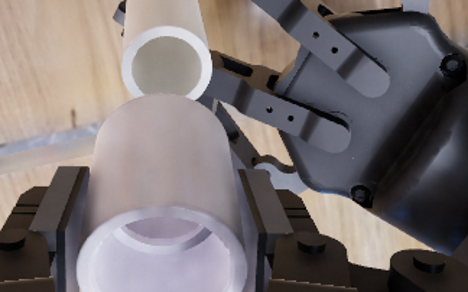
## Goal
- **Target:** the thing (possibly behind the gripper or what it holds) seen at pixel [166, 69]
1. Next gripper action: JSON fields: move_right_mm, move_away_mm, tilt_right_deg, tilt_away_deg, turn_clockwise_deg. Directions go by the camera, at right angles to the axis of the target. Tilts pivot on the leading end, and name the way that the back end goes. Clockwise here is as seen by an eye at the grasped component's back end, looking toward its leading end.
{"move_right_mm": 2.3, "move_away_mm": -7.6, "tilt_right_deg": 1, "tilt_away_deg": -3, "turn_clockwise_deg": 0}
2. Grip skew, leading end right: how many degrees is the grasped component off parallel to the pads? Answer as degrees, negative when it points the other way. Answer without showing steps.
-1
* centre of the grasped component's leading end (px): [162, 151]
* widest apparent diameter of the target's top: 91 px
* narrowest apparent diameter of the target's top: 82 px
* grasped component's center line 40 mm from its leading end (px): [162, 260]
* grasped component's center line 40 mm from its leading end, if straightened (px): [166, 253]
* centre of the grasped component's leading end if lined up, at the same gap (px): [170, 124]
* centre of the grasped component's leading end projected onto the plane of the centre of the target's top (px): [159, 93]
